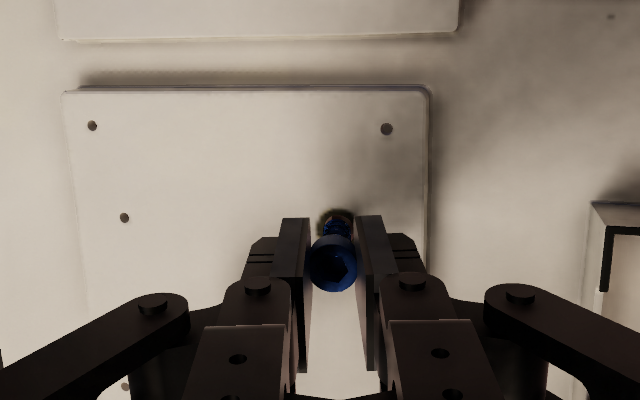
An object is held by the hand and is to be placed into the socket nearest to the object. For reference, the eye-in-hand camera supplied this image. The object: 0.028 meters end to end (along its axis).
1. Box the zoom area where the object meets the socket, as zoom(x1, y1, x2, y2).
zoom(270, 190, 380, 300)
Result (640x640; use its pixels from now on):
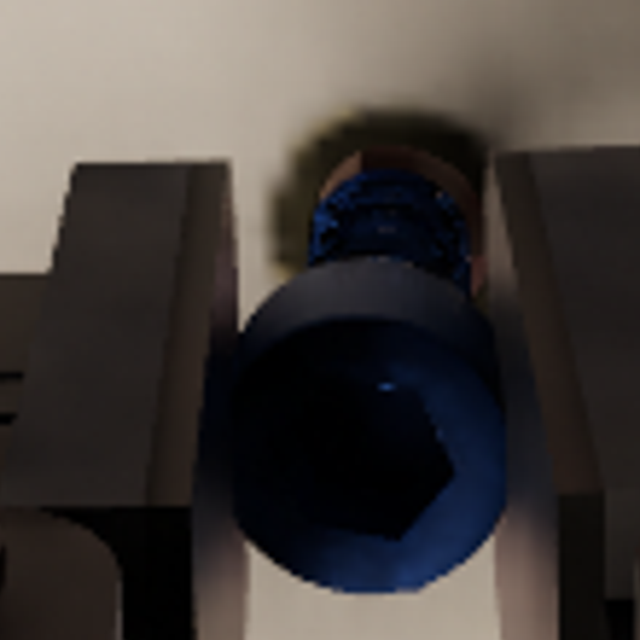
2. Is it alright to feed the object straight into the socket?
Not yet. Swing the object's tail end 10.8 degrees left, pivoting on its leading end. Then slide it straight in.
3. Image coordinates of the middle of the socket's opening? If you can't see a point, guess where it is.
(401, 237)
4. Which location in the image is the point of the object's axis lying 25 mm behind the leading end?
(367, 430)
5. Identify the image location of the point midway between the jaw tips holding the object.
(368, 426)
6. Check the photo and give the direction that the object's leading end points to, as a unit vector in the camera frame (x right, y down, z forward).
[0.06, -0.27, 0.96]
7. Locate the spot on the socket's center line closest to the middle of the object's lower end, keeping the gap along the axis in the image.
(396, 244)
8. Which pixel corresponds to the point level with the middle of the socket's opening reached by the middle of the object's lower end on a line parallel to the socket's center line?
(394, 235)
